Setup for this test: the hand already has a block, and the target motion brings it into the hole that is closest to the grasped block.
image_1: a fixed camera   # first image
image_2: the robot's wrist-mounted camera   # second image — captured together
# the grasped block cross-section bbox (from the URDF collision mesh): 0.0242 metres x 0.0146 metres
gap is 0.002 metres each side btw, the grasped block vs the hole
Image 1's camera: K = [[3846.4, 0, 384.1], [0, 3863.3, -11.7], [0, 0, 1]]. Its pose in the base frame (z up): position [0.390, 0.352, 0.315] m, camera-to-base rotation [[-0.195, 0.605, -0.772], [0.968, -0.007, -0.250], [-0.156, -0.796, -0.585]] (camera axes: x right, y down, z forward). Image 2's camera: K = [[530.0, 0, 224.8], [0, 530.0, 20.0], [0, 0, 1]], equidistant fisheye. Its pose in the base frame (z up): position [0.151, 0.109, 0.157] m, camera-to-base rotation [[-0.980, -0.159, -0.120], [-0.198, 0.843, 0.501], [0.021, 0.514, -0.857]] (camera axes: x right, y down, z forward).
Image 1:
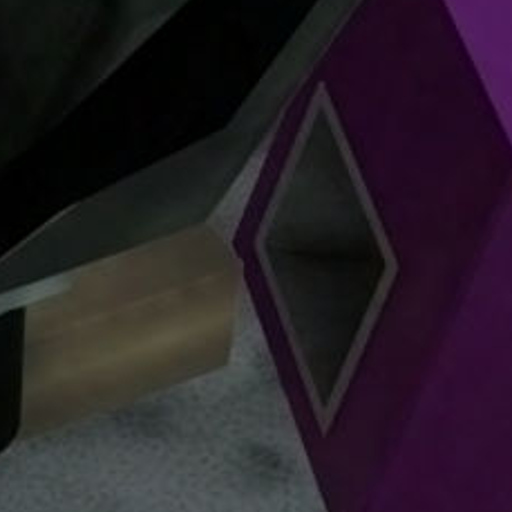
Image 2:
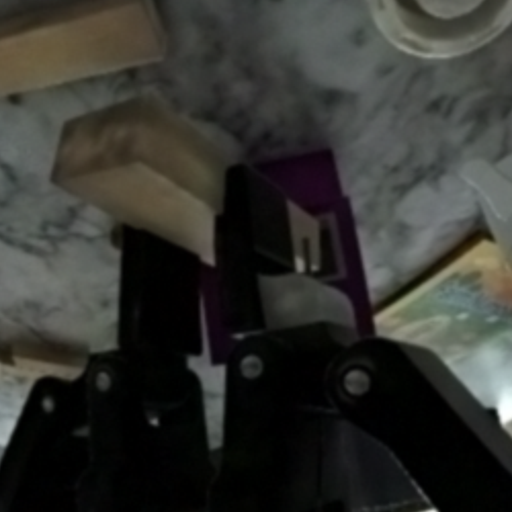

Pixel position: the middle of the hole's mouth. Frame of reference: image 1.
[322, 254]

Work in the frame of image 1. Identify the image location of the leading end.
[177, 238]

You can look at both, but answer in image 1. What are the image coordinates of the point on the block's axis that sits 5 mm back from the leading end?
[134, 253]

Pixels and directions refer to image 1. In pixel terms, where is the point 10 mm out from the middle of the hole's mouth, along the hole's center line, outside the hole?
[233, 240]

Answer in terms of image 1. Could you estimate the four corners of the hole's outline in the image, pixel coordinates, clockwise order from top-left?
[321, 103], [386, 265], [324, 410], [263, 244]

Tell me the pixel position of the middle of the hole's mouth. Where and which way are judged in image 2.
[289, 254]

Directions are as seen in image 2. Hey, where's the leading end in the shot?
[281, 252]

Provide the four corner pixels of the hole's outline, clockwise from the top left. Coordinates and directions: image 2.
[241, 234], [327, 218], [338, 274], [250, 289]

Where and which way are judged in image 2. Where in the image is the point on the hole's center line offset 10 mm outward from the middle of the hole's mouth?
[286, 253]

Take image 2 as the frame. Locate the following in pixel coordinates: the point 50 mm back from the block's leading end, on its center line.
[175, 189]

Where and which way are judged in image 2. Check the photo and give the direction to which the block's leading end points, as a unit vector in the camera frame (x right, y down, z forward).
[0.54, 0.59, 0.60]

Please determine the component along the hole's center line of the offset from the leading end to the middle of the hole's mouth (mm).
16 mm

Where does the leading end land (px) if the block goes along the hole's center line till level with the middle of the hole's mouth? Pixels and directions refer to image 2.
[287, 254]

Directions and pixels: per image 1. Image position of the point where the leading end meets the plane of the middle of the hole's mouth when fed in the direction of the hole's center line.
[323, 260]

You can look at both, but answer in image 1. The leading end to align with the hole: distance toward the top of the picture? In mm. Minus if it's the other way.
1

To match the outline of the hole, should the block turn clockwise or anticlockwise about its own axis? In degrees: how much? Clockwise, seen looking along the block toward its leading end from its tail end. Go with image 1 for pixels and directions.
anticlockwise, 5 deg

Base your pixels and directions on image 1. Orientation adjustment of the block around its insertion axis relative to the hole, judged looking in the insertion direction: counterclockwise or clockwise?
counterclockwise

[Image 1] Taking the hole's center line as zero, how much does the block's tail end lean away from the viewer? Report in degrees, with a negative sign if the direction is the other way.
-7

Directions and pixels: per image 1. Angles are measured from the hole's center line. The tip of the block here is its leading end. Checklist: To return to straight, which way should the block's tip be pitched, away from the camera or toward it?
The tip should be pitched 7° toward the camera.

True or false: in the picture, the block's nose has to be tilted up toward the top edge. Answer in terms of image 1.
False

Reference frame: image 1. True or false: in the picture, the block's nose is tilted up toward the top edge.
True
